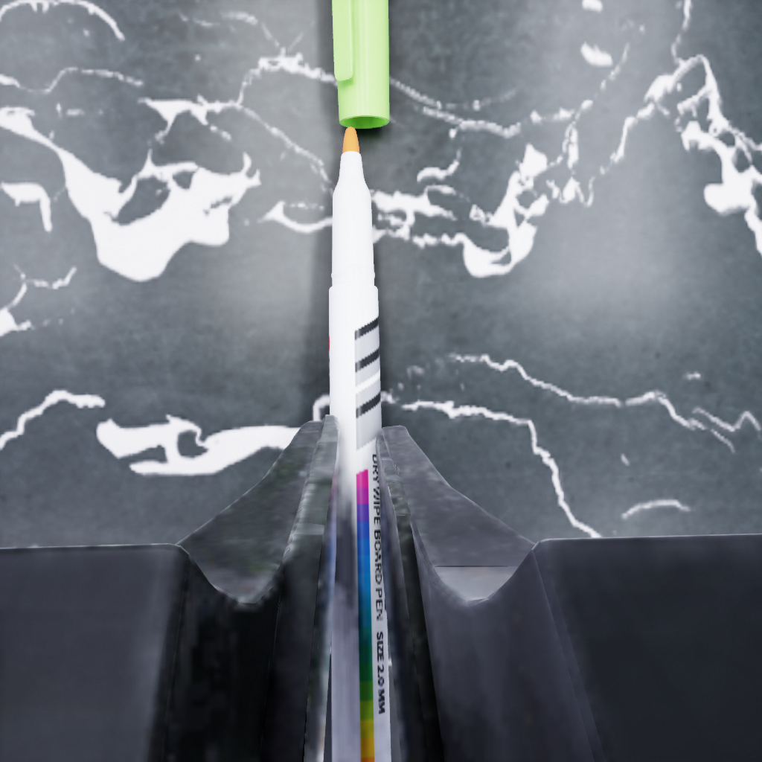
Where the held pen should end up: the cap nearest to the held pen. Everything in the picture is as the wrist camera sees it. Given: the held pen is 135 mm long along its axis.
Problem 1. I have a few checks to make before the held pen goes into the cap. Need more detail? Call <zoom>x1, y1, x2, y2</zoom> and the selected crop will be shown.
<zoom>270, 70, 450, 250</zoom>
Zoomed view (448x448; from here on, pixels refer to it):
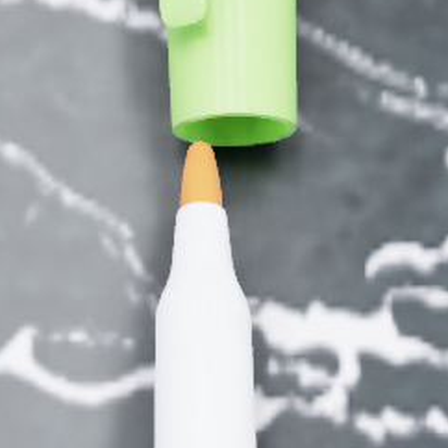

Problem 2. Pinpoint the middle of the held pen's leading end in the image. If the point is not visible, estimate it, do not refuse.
(200, 144)

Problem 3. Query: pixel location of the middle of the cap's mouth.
(234, 130)

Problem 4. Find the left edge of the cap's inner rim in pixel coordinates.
(180, 132)

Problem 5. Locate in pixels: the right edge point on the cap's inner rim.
(288, 129)

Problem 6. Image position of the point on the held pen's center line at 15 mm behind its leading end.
(203, 307)

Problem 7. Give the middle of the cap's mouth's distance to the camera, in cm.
17.4 cm

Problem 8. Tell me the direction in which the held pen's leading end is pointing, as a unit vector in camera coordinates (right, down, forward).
[-0.02, -0.98, 0.20]

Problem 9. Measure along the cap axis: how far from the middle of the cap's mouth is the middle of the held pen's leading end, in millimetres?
1.8 mm

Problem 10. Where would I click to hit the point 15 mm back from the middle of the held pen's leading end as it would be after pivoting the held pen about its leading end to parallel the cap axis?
(205, 322)

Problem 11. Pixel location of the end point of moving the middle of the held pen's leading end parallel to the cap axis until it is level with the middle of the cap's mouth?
(199, 121)

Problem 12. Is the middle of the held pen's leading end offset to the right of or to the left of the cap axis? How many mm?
3.0 mm left

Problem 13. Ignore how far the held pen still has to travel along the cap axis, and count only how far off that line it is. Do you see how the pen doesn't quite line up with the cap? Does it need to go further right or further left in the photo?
It needs to go further right.

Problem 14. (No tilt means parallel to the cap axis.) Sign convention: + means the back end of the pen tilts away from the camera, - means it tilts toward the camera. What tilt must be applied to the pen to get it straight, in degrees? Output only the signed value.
+16

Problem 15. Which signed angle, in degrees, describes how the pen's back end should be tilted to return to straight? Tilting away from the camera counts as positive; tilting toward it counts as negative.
+16°

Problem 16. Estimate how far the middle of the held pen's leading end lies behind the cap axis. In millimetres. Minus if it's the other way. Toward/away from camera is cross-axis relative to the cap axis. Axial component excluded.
-3.1

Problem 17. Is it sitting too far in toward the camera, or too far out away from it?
Too far in toward the camera
